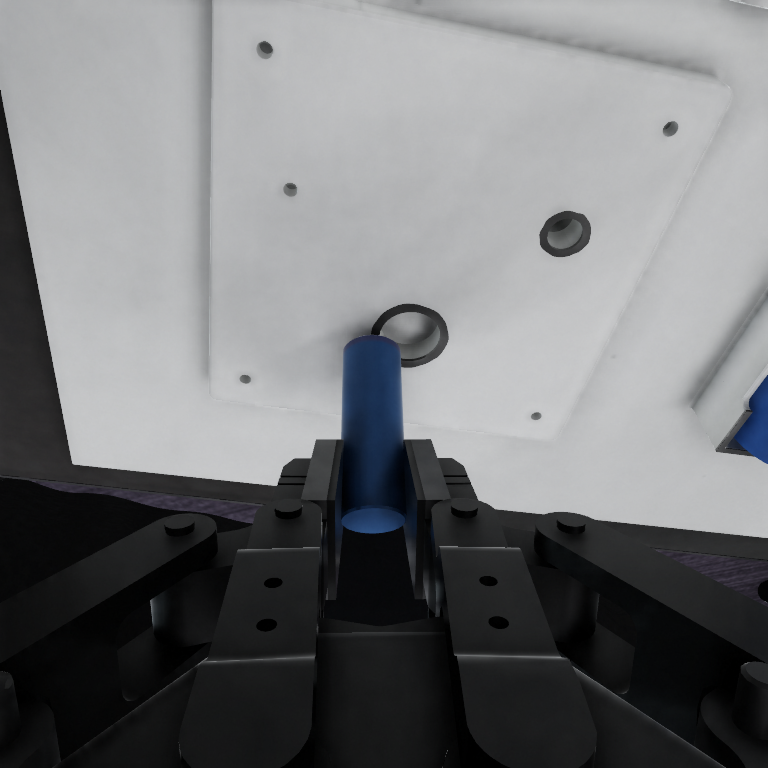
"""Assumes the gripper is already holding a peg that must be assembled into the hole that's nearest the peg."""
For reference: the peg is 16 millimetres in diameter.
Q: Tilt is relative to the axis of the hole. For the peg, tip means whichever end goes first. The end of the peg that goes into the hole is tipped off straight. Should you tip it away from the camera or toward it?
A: away
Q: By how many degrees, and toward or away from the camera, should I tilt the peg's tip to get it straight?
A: 15 degrees, away from the camera.
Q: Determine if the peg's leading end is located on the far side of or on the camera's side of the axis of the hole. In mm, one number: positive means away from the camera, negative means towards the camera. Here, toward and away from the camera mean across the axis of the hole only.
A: 1
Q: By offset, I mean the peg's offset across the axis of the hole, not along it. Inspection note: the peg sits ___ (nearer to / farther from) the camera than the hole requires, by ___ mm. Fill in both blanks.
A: Farther from, 1 mm
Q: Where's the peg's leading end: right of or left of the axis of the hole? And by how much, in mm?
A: Left, 11 mm
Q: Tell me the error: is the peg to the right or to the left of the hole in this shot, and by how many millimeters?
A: To the left, 11 millimeters
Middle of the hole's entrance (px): x=409, y=337
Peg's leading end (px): x=371, y=351
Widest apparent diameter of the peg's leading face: 58 px
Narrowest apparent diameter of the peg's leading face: 35 px
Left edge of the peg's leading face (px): x=343, y=352
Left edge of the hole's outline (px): x=379, y=338
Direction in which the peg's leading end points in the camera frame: [-0.02, -0.83, 0.56]
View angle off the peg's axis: 53°
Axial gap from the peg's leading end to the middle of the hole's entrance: 4 mm
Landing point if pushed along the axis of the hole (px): x=371, y=342
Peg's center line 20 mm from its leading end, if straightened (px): x=371, y=399
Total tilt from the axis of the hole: 15°
